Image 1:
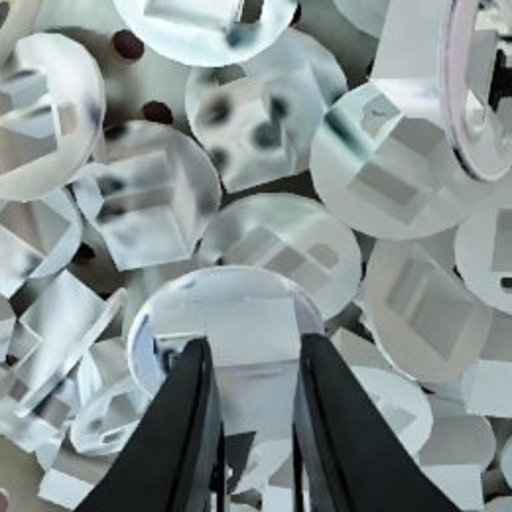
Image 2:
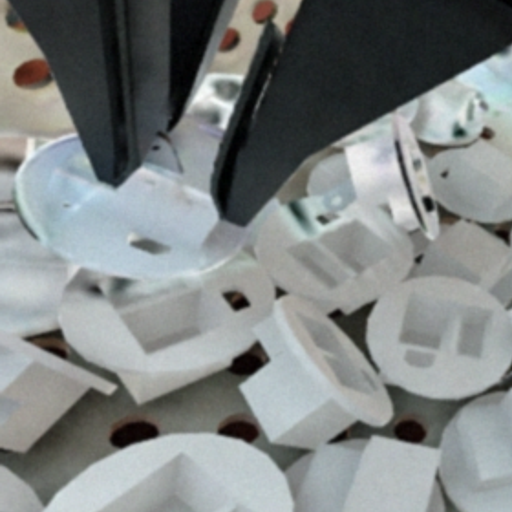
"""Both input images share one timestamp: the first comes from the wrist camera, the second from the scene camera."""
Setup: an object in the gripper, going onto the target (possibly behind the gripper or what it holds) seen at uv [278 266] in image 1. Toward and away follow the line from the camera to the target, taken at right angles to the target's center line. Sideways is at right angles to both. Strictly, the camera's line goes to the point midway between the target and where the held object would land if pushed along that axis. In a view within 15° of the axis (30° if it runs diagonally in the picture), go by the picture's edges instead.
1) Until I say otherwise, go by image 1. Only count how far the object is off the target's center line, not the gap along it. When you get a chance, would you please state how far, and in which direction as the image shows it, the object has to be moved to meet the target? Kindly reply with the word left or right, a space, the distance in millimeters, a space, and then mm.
right 7.3 mm
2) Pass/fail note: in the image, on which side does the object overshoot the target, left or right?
Left
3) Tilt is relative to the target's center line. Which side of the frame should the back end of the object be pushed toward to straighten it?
Left
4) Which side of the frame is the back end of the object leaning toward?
Right
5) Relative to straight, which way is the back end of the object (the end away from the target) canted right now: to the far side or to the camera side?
Camera side
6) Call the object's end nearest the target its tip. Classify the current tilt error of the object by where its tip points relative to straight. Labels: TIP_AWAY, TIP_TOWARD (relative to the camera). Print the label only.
TIP_AWAY
